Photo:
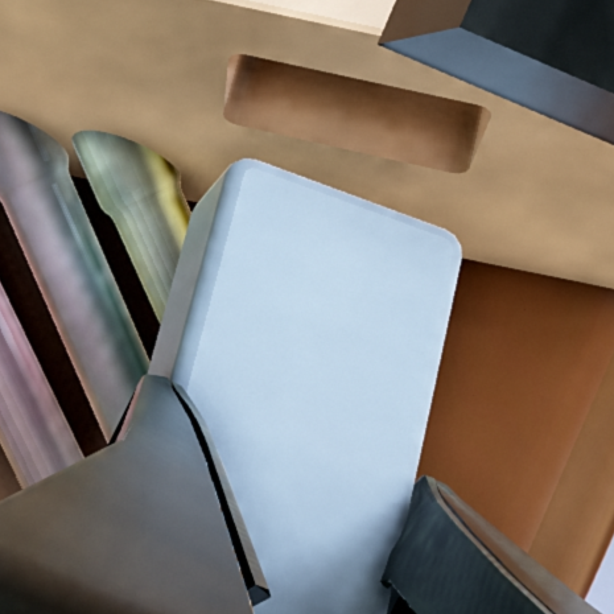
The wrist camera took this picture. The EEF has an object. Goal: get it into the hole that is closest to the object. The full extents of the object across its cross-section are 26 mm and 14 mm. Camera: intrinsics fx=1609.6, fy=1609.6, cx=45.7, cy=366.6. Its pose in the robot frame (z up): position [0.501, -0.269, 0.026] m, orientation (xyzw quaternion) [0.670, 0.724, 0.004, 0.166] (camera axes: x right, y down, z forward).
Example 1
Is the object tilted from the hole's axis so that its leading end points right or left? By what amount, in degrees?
0 degrees
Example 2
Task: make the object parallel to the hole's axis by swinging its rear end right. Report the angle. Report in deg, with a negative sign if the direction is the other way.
0
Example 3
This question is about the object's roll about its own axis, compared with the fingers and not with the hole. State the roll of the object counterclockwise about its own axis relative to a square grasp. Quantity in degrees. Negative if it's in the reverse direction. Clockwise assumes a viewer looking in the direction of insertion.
0
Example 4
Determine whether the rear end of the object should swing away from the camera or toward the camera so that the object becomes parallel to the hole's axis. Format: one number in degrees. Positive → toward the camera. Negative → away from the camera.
0
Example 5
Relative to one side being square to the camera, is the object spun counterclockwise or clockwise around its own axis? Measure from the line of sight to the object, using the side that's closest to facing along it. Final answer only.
clockwise
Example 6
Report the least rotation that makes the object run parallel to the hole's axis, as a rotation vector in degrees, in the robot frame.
[0, 0, 0]
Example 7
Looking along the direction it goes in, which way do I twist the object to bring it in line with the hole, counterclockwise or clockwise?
Twist it 16° counterclockwise.
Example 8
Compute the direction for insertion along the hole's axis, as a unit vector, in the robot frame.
[-0.82, 0.10, -0.57]
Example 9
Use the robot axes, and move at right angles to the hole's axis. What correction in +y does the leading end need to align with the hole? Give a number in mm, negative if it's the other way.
0
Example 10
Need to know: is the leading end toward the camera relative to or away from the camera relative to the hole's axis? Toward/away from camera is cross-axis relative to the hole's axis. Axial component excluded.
away
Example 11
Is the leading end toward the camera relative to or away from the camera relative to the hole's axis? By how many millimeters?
5 mm away
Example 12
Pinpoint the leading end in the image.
(328, 214)
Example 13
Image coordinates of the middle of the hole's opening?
(351, 115)
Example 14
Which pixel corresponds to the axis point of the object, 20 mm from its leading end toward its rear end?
(285, 389)
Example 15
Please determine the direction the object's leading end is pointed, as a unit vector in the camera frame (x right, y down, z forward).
[0.27, -0.91, 0.32]
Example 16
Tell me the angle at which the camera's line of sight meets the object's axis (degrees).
64
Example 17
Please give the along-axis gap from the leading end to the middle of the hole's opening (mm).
9
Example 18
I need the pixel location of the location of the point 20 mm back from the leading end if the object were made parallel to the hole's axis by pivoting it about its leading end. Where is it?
(284, 389)
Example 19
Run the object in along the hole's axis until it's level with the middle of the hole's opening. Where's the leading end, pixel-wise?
(347, 136)
